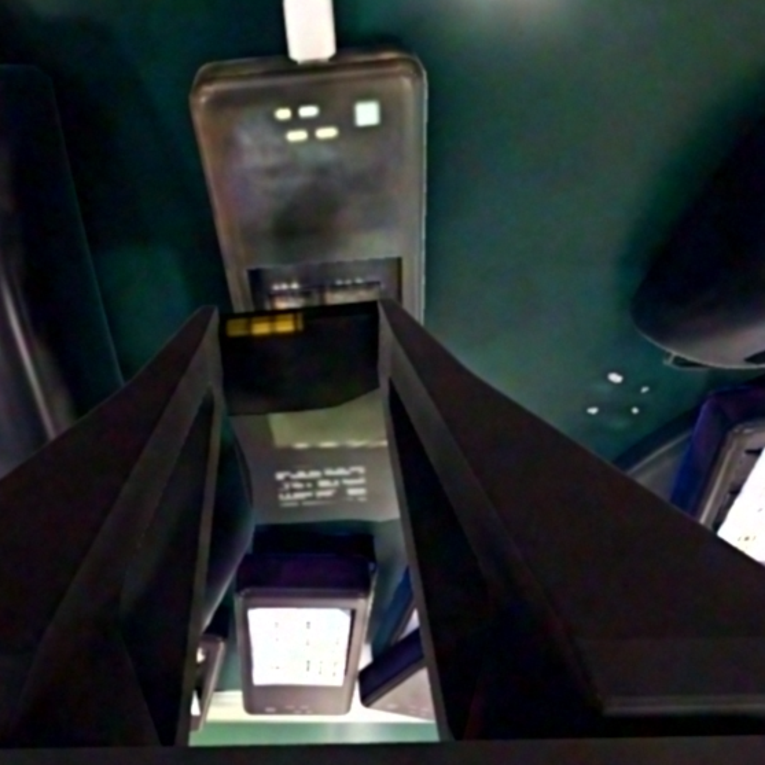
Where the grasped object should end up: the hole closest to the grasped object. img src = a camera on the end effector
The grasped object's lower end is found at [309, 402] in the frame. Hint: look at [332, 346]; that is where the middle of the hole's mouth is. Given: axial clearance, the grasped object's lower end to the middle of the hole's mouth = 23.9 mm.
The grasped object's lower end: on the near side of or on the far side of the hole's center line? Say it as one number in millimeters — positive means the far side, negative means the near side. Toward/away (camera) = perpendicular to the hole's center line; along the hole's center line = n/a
-9

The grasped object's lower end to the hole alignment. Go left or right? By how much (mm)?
right, 6 mm

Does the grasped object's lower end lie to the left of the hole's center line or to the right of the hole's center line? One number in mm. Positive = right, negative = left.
-6

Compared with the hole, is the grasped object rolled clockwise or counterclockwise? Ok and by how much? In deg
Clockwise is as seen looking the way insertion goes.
counterclockwise, 0.7°

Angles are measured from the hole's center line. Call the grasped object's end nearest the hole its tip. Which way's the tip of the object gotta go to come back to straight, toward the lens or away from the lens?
Toward

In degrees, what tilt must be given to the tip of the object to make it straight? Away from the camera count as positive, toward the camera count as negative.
-5.4°
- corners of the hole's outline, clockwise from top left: [245, 268], [403, 255], [404, 411], [274, 420]
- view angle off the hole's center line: 47.0°
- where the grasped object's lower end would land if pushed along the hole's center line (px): [306, 323]
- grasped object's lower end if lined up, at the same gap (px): [338, 427]
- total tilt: 5.4°
